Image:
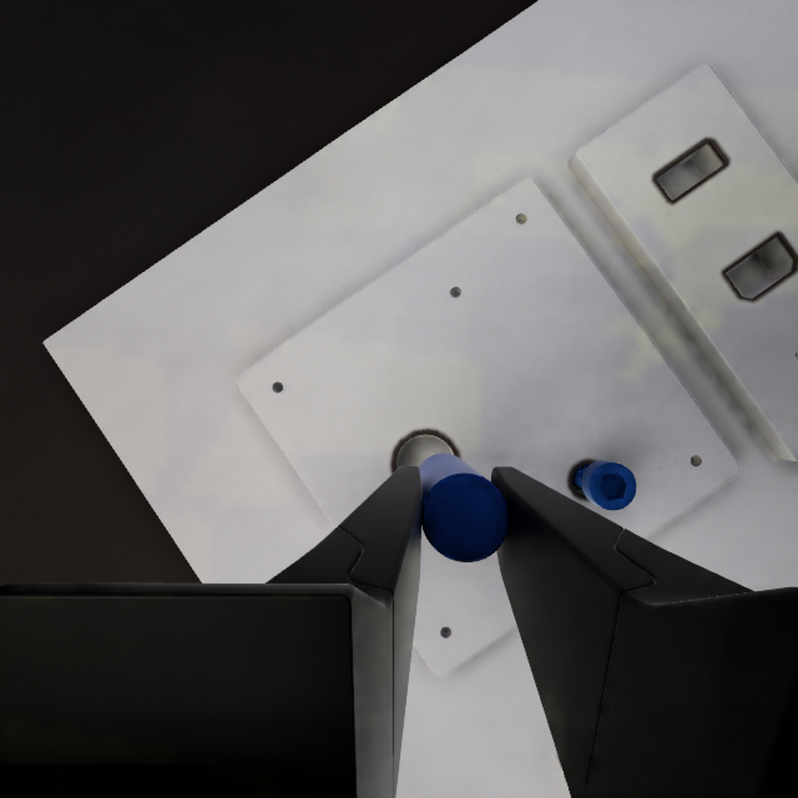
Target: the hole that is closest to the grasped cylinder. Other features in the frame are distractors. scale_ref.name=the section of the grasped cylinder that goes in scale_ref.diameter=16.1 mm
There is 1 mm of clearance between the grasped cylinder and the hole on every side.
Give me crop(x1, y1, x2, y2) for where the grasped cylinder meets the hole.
crop(340, 400, 520, 580)
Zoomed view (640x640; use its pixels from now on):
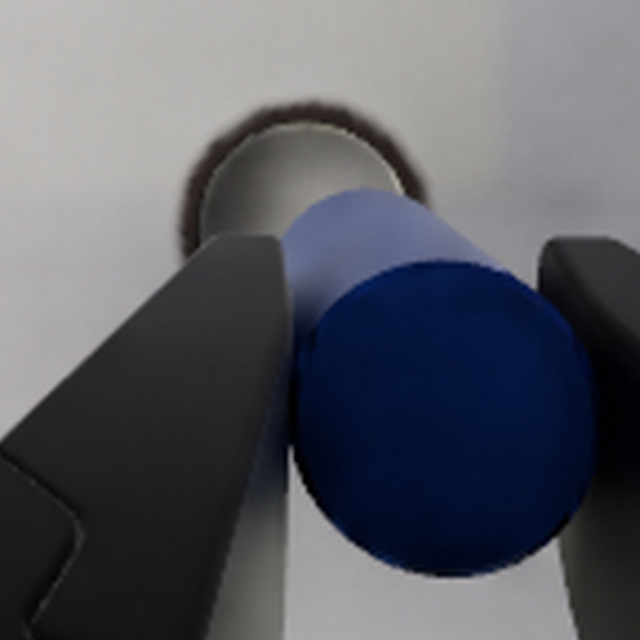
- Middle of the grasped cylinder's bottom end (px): [369, 292]
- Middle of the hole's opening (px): [304, 228]
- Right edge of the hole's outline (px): [411, 228]
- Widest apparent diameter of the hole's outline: 213 px
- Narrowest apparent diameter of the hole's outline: 210 px
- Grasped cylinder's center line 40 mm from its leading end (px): [428, 386]
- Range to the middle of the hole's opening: 15.5 cm
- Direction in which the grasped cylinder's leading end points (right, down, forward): [0.01, 0.04, 1.00]
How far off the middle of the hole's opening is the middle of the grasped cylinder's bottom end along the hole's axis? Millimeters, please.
Can't tell exactly from nearly end-on: probably 8 to 24 mm. A side view would help.
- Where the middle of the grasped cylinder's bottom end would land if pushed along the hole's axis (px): [357, 267]
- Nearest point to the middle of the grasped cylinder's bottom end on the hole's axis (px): [310, 249]
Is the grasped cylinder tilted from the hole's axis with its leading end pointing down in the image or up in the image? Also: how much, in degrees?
0°
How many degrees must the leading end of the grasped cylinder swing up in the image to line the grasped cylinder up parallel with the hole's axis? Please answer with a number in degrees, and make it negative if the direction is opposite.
0
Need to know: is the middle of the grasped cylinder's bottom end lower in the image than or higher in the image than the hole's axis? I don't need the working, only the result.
Lower
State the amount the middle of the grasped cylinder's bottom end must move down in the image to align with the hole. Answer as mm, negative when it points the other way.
-3.3
